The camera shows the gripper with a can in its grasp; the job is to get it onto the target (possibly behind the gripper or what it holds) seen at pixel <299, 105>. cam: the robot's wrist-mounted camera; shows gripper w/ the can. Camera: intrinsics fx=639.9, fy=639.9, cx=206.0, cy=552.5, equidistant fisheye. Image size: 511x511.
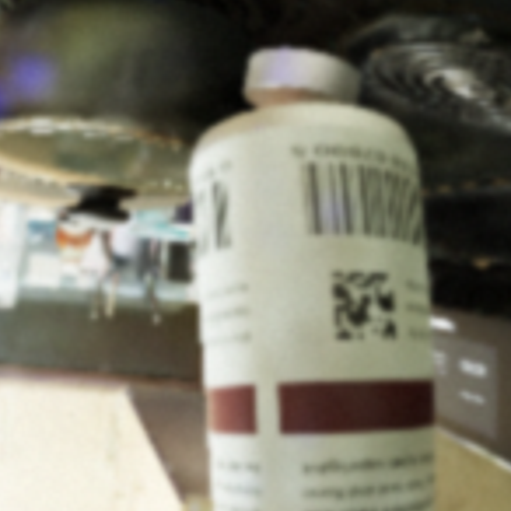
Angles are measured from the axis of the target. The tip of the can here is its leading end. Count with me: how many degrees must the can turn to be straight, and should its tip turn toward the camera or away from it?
8 degrees, toward the camera.
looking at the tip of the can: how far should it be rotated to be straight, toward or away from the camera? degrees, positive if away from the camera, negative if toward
-8°
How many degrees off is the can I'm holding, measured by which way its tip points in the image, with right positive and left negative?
-13°
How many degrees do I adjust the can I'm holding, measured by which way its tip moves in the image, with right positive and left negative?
13°
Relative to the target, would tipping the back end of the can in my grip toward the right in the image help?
No
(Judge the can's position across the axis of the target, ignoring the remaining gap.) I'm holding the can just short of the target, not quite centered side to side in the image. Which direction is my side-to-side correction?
Leftward.
